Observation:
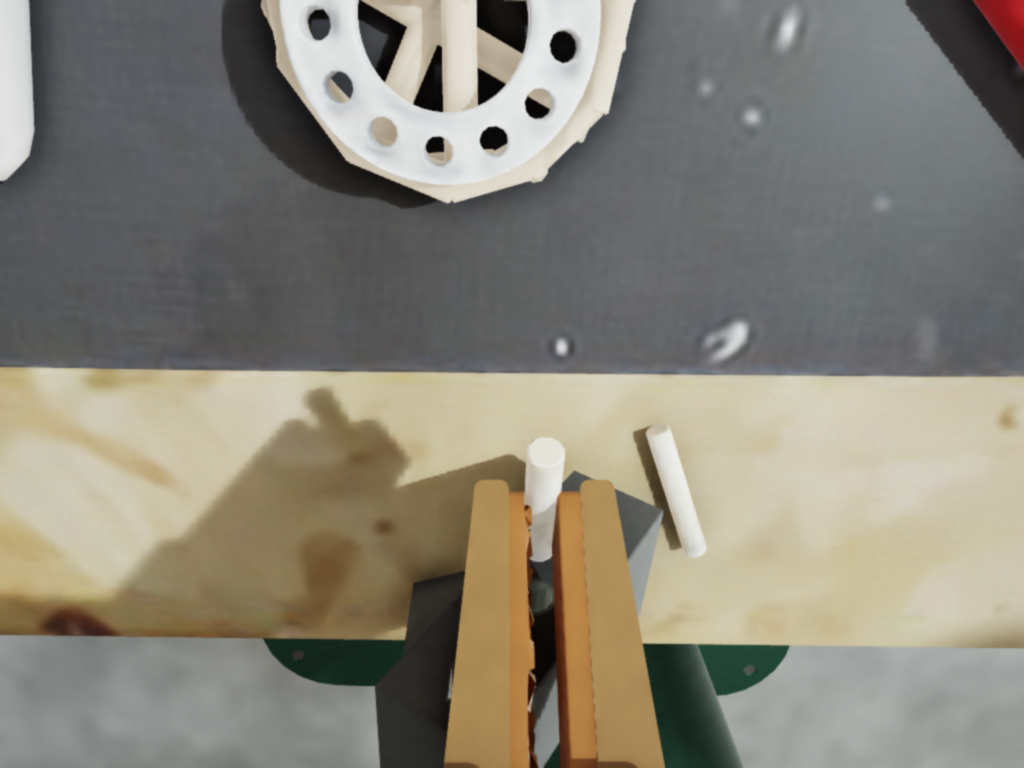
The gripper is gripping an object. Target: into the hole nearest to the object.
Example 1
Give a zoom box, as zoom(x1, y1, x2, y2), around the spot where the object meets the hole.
zoom(380, 330, 680, 630)
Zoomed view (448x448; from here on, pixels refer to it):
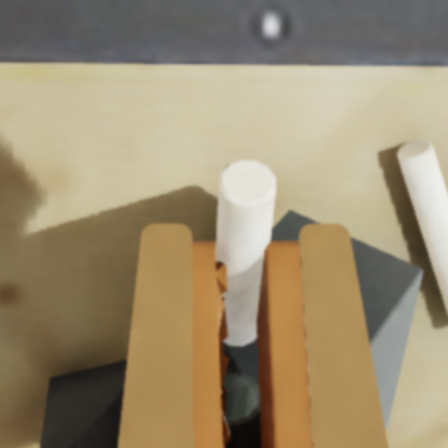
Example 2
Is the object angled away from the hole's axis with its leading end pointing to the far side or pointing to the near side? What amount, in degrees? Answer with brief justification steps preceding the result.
Leading end at [236, 325]
20 mm back along its center line: [245, 205]
If it were straight, that would be at [255, 162]
The difference has a component of 37.8 px to the near side
At about 7.34 px/mm, that's 37.8 / 7.34 = 5.1 mm
Its rear end leans asin(5.1 / 20) = 15° that way, so its leading end points to the far side
=> Far side, 15°
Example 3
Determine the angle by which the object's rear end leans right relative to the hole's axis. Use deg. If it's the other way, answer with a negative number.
-1
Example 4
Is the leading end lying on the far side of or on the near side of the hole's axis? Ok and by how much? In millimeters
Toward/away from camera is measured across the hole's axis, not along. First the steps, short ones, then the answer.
Leading end at [236, 325], hole at [226, 396]
Gap along the axis ≈ 7.0 mm
Pushed straight in, it lands at [231, 375]
Its miss has a component of 21.6 px to the far side
Scale that way ≈ 7.81 px/mm
Offset = 21.6 / 7.81 = 2.8 mm
=> Far side, 2.8 mm
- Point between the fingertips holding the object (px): [241, 267]
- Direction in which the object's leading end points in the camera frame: [-0.01, 0.66, 0.75]
